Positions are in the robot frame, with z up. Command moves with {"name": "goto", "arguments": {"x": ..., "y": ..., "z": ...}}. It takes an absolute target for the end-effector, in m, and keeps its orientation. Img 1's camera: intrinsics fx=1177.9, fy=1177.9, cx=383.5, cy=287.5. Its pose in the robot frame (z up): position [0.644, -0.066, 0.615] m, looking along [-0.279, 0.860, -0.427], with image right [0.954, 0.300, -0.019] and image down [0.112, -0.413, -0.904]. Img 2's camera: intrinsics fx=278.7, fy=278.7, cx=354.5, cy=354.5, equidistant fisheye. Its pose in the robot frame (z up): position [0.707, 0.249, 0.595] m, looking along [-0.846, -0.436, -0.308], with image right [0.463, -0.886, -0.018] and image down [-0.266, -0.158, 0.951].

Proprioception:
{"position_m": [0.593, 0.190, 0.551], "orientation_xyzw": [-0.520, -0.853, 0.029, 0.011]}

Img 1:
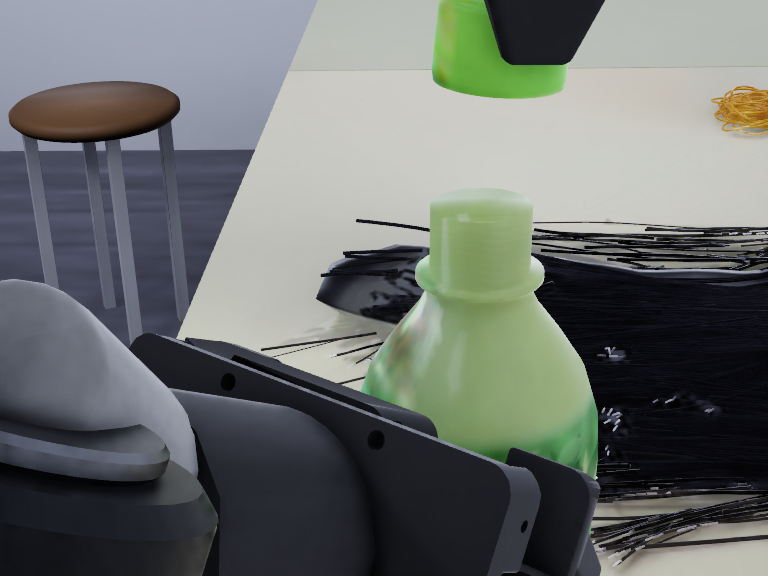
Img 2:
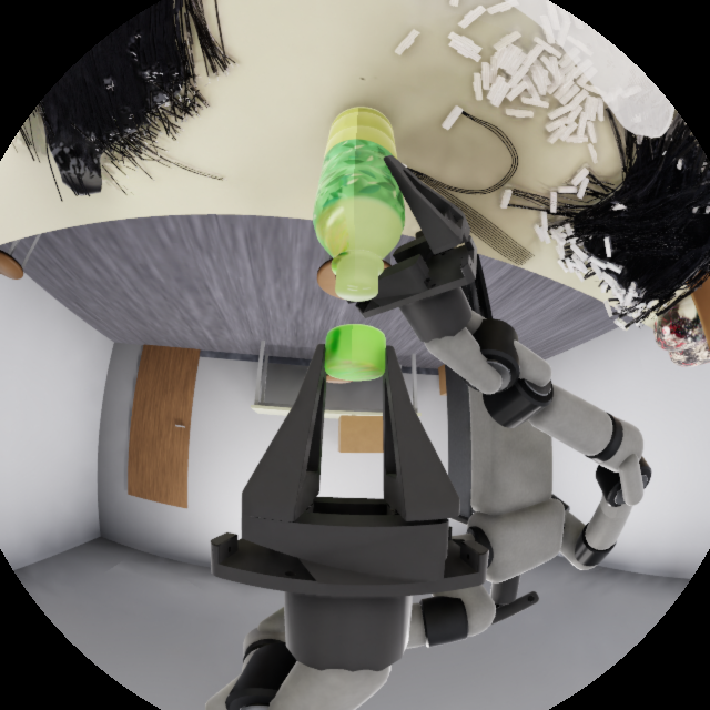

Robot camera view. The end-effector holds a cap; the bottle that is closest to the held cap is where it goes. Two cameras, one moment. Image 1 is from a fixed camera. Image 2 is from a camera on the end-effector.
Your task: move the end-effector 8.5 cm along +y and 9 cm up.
{"name": "goto", "arguments": {"x": 0.593, "y": 0.275, "z": 0.641}}
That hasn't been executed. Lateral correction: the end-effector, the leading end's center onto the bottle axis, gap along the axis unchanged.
{"name": "goto", "arguments": {"x": 0.590, "y": 0.188, "z": 0.551}}
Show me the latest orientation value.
[-0.520, -0.853, 0.029, 0.011]
